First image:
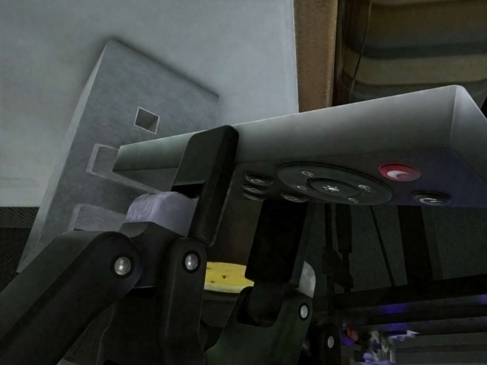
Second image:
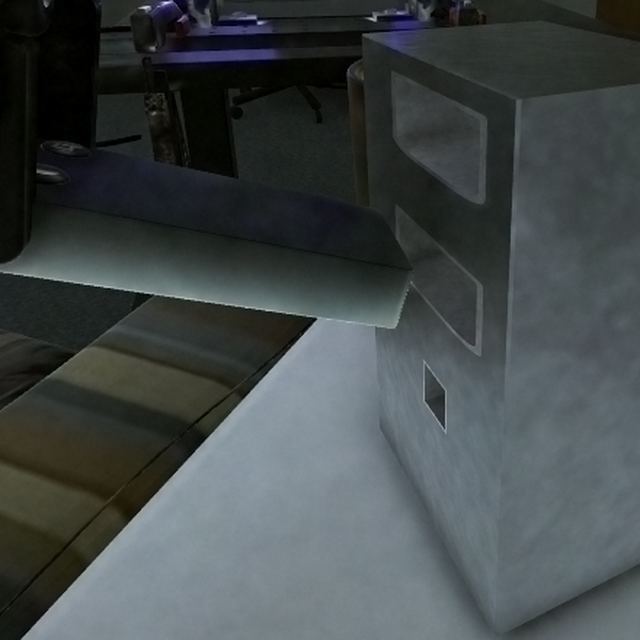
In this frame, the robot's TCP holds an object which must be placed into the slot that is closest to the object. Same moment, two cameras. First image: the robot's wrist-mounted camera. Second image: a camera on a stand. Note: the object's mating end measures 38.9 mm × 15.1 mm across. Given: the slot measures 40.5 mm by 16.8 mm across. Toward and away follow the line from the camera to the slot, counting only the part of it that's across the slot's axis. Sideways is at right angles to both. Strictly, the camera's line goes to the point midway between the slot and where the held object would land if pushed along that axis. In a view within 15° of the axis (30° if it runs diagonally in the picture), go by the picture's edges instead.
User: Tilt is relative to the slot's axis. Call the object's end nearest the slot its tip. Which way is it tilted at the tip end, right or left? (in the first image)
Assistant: left
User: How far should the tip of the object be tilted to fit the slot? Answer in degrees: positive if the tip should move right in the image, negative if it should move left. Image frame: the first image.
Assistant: +18.2°
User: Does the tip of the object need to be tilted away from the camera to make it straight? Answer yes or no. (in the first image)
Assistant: no
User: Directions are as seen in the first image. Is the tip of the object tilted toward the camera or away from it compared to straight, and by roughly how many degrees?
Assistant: Away from the camera, 12.6°
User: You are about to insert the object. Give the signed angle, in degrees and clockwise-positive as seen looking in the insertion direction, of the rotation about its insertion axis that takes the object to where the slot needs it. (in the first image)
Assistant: +2.4°
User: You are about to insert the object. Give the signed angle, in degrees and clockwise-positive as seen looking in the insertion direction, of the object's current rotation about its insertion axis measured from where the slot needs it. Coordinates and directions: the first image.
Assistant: -2.4°
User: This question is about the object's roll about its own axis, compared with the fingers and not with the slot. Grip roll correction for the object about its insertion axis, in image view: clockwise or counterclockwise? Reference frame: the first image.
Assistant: clockwise
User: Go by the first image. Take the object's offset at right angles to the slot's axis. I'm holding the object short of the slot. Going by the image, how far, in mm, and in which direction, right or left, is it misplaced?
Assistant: 5.5 mm, right
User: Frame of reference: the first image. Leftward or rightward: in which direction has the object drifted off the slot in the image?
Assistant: Rightward
